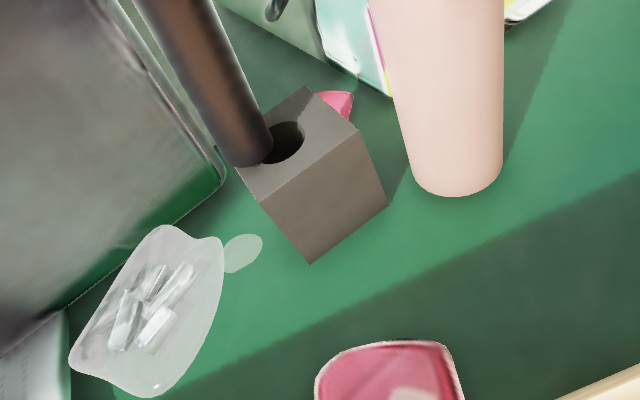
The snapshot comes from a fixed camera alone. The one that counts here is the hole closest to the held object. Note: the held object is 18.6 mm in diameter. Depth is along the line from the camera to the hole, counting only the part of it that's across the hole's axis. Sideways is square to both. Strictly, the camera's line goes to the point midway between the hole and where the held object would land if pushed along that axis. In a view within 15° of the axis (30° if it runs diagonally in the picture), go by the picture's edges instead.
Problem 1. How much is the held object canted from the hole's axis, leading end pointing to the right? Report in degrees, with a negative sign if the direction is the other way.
-7
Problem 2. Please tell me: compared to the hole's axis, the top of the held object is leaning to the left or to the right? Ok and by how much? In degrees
Right, 7 degrees
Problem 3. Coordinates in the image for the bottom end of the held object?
[249, 150]
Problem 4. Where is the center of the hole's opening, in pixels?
[278, 141]
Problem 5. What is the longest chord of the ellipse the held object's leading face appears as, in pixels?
52 px
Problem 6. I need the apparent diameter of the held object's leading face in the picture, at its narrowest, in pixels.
30 px
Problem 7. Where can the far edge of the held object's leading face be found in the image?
[242, 138]
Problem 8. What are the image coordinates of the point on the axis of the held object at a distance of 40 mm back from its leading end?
[197, 48]
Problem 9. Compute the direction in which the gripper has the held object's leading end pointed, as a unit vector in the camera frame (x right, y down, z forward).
[0.25, 0.65, 0.71]
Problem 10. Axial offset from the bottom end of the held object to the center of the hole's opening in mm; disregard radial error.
1.7 mm
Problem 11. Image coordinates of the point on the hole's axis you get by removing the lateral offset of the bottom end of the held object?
[276, 138]
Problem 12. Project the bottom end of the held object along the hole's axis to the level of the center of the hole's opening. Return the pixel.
[252, 153]
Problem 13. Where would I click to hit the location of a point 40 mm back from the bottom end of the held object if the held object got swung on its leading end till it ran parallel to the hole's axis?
[182, 58]
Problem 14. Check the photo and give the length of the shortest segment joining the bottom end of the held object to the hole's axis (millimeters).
10.8 mm
